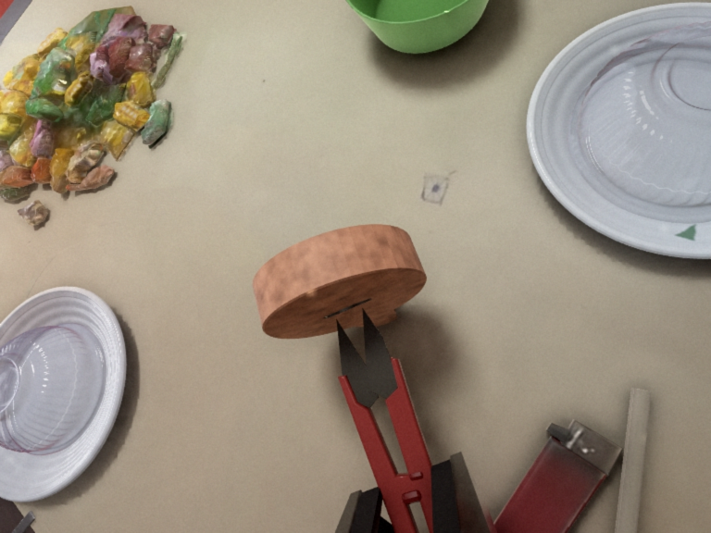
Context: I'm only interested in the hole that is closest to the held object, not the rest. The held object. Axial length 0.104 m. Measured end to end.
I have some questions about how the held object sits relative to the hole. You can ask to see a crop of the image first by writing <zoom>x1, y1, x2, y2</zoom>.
<zoom>250, 210, 510, 470</zoom>
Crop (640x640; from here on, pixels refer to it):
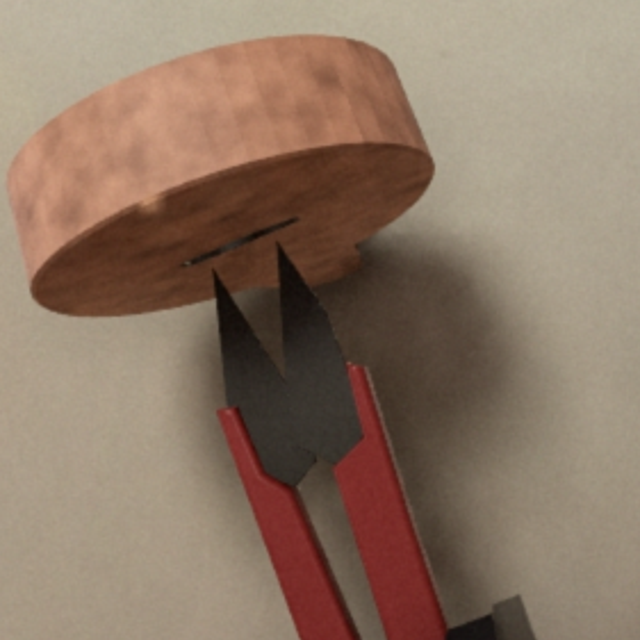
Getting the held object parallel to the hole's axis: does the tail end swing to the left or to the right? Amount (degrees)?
Left, 1°
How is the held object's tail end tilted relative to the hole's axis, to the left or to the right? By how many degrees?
Right, 1°
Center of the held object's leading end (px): (244, 254)
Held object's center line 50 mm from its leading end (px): (349, 564)
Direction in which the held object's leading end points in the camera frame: [-0.32, -0.88, 0.34]
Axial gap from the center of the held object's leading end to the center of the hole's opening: 1.5 mm
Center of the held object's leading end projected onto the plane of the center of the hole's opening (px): (242, 246)
